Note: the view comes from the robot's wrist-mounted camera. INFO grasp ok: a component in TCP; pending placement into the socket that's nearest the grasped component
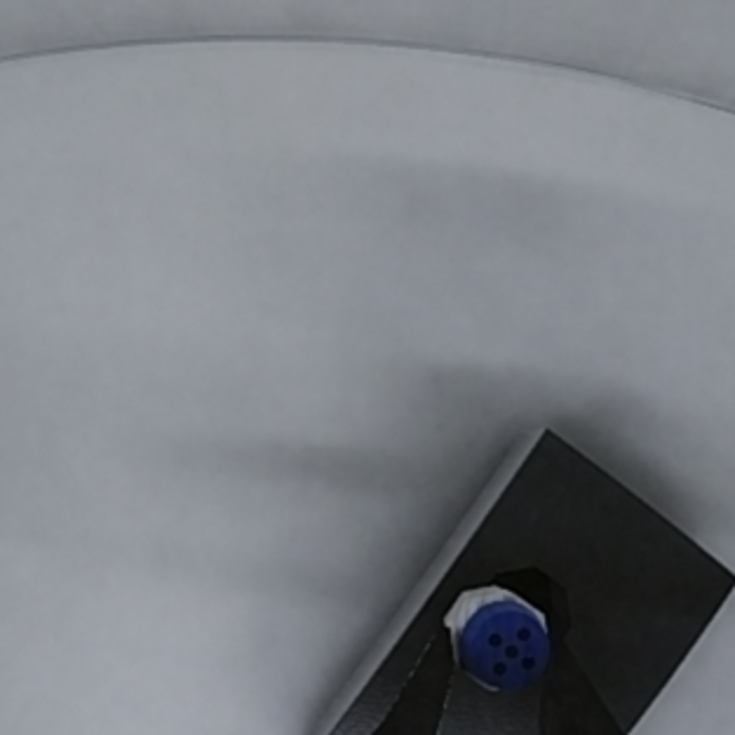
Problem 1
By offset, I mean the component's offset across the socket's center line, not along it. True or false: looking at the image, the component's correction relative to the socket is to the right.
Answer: True

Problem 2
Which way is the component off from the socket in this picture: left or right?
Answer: left

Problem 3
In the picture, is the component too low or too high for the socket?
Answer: It's too low in the picture.

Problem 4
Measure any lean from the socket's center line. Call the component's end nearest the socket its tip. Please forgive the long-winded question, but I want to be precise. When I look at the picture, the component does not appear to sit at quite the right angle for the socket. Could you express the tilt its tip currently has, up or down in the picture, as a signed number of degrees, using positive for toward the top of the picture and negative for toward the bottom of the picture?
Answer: -7°
